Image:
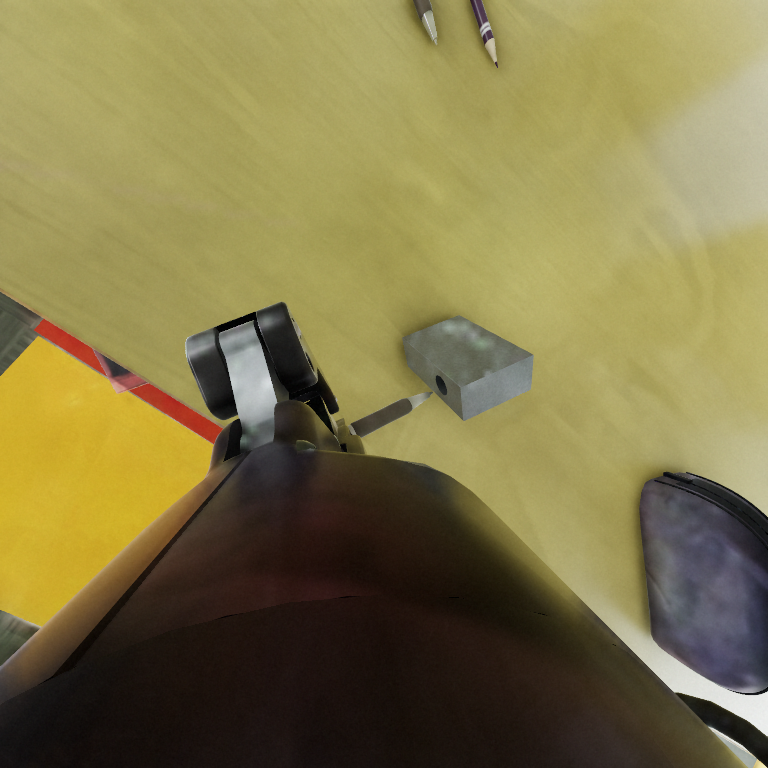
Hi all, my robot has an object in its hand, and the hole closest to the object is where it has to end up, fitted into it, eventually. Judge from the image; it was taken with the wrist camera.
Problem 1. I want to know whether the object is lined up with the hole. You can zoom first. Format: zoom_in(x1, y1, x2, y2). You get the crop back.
zoom_in(380, 350, 480, 450)
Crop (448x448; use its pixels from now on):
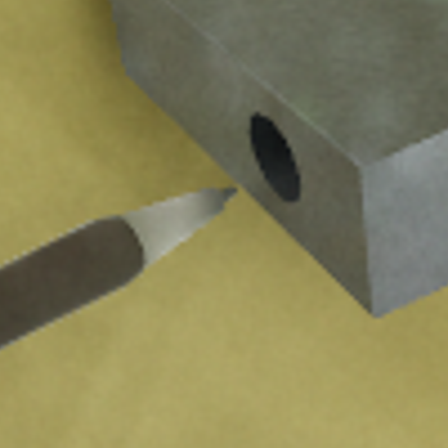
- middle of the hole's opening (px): (274, 158)
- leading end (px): (235, 189)
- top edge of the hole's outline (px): (254, 113)
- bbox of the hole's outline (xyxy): [249, 113, 301, 203]
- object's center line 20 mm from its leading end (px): (119, 248)
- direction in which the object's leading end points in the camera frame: [0.85, -0.39, 0.35]
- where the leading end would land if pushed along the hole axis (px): (263, 177)
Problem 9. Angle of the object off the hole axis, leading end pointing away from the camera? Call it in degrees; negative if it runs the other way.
9
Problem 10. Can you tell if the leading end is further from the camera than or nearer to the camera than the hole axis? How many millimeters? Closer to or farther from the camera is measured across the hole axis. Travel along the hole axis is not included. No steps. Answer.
7.0 mm further
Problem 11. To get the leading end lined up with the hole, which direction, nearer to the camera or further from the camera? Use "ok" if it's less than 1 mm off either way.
nearer
